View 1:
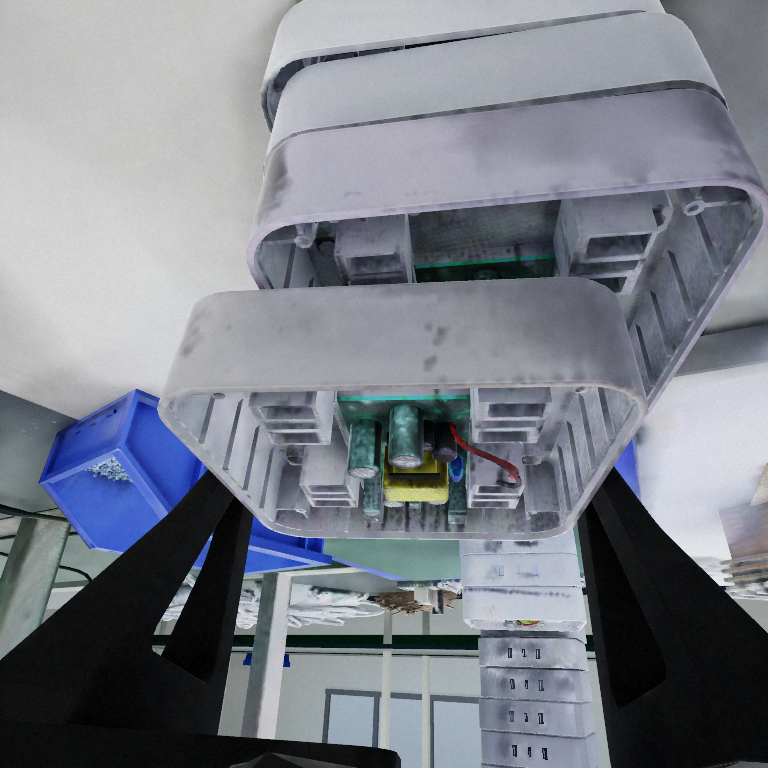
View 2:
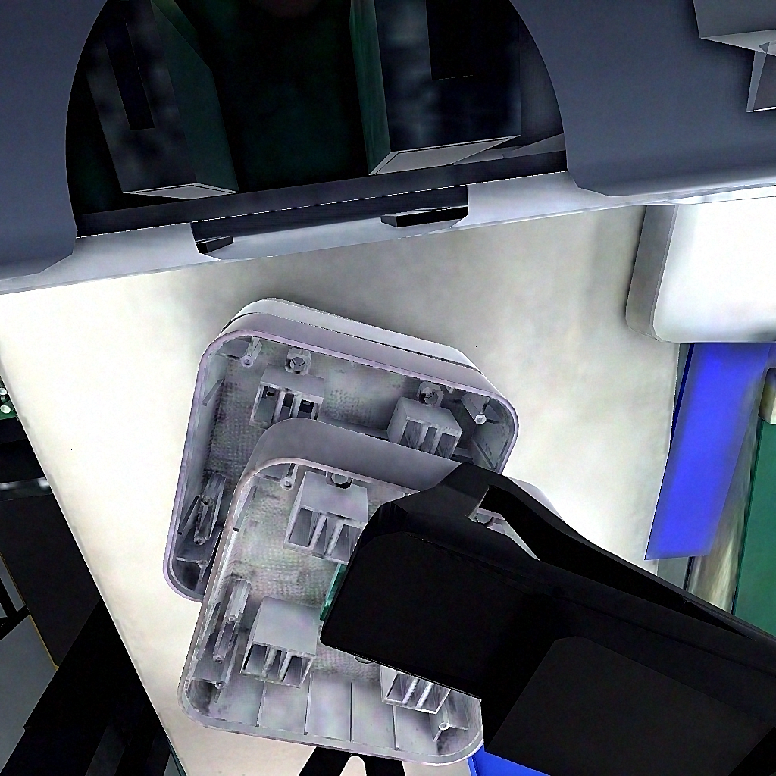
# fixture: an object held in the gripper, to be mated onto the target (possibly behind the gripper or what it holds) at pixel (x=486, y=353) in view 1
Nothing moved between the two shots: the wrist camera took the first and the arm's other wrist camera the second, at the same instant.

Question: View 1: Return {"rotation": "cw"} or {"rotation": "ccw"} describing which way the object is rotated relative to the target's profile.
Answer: {"rotation": "cw"}
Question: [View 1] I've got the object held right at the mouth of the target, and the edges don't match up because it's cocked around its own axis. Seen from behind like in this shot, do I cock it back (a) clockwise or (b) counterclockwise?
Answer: b
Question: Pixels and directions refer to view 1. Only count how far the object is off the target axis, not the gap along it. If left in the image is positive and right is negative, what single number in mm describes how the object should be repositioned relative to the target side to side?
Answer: -21 mm
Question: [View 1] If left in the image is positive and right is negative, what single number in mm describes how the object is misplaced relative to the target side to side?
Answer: +21 mm
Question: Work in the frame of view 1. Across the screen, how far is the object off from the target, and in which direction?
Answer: 21 mm to the left
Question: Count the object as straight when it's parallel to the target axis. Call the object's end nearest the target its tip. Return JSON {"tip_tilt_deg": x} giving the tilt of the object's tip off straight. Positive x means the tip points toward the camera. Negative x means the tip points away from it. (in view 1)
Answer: {"tip_tilt_deg": -3}
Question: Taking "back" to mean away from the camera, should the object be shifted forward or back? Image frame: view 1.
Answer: forward
